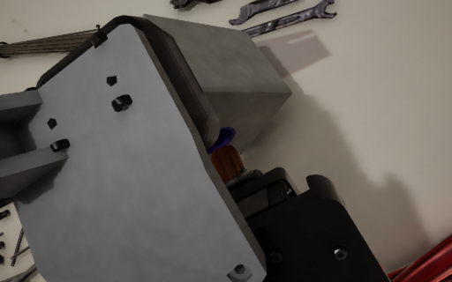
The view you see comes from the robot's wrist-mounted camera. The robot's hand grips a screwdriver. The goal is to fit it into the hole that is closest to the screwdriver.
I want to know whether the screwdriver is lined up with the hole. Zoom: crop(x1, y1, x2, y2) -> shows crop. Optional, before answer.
crop(150, 90, 250, 190)
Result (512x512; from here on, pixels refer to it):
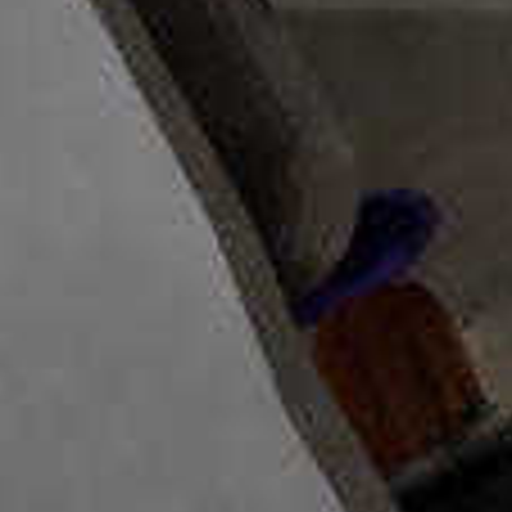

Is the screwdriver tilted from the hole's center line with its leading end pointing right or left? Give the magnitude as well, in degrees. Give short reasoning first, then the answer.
Leading end at (372, 315)
10 mm back along its center line: (404, 388)
If it were straight, that would be at (413, 383)
The difference has a component of 10.5 px left
At about 8.76 px/mm, that's 10.5 / 8.76 = 1.2 mm
Its rear end leans asin(1.2 / 10) = 7° that way, so its leading end points right
=> right, 7 degrees

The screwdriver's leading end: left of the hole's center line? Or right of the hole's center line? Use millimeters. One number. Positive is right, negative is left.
0.8

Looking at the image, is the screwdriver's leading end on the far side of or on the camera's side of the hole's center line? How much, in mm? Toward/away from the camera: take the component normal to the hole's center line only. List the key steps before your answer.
Leading end at (372, 315), hole at (334, 264)
Gap along the axis ≈ 6.2 mm
Pushed straight in, it lands at (348, 274)
Its miss has a component of 15.9 px away from the camera
Scale that way ≈ 3.66 px/mm
Offset = 15.9 / 3.66 = 4.3 mm
=> far side, 4.3 mm
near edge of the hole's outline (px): (310, 224)
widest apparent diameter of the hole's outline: 202 px
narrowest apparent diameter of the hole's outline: 86 px
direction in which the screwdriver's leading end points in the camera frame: [-0.36, -0.83, 0.42]
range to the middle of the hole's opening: 20.1 cm
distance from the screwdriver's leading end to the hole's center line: 4.4 mm
